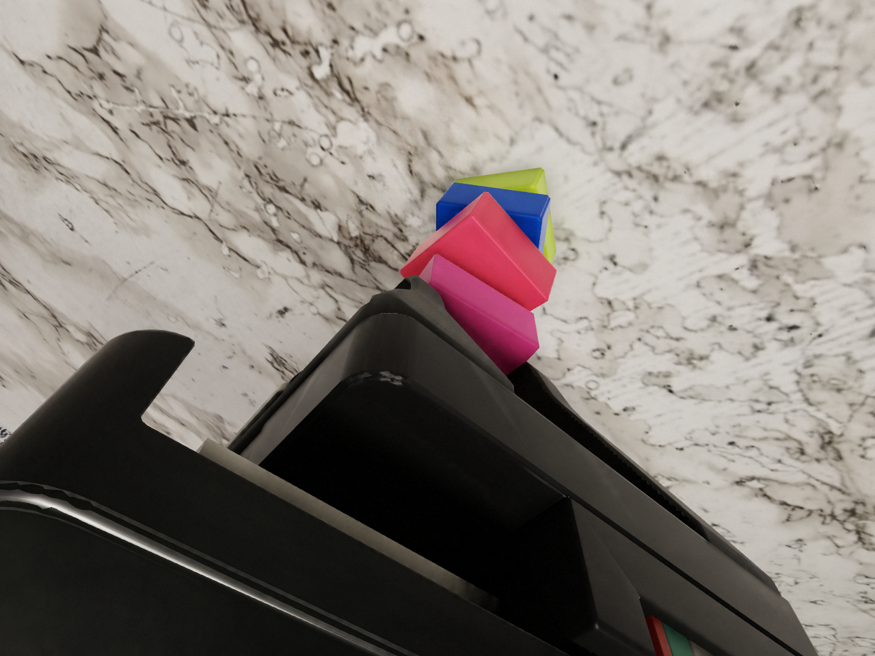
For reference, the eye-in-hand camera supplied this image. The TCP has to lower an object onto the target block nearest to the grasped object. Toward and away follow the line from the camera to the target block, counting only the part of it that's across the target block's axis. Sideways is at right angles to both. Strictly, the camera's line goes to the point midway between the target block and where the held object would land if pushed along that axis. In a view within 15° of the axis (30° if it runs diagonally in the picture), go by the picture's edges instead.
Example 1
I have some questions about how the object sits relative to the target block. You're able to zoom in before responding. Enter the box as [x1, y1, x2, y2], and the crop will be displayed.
[350, 150, 630, 430]
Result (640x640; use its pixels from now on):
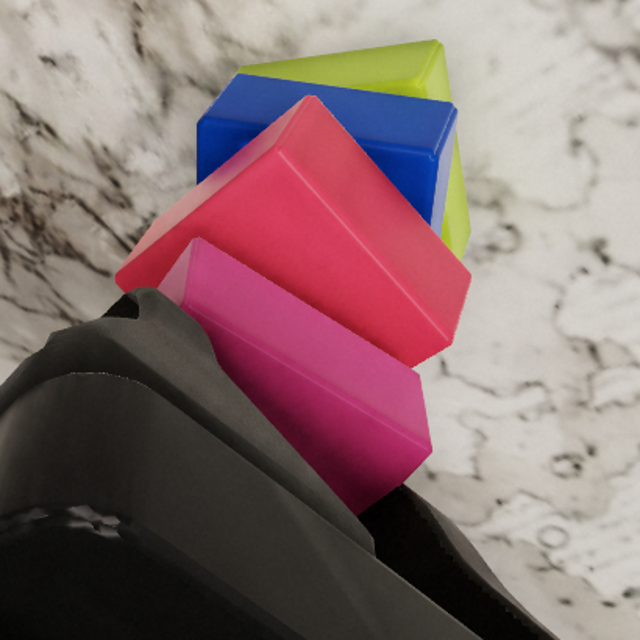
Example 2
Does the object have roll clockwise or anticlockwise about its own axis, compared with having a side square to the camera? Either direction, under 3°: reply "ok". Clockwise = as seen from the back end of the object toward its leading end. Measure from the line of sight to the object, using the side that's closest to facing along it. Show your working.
Across its leading end, its midline runs from (121, 335) to (341, 464)
Square to the camera, that would run from (102, 393) to (366, 410)
So it's rolled about 31° clockwise
=> clockwise
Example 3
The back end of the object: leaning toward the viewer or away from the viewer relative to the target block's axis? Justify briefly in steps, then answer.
Leading end at (234, 401)
10 mm back along its center line: (230, 454)
If it were straight, that would be at (205, 456)
The difference has a component of 11.3 px toward the viewer
At about 6.89 px/mm, that's 11.3 / 6.89 = 1.6 mm
Its back end leans asin(1.6 / 10) = 9° that way, so its leading end points away from the viewer
=> toward
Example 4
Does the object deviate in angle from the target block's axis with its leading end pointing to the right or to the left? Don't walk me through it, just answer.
left
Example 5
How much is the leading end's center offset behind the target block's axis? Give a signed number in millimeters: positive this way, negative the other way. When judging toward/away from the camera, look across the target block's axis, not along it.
4.9
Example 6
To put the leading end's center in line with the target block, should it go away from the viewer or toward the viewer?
toward
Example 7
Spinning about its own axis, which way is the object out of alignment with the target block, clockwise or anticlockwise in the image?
It's out anticlockwise.
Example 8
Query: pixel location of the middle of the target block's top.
(275, 311)
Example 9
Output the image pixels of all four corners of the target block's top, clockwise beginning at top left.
(106, 280), (277, 142), (458, 345), (274, 452)
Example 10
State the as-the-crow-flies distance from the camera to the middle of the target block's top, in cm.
14.3 cm
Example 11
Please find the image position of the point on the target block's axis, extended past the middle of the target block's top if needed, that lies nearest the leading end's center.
(245, 369)
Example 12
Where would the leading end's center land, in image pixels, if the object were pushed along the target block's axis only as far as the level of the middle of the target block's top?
(264, 343)
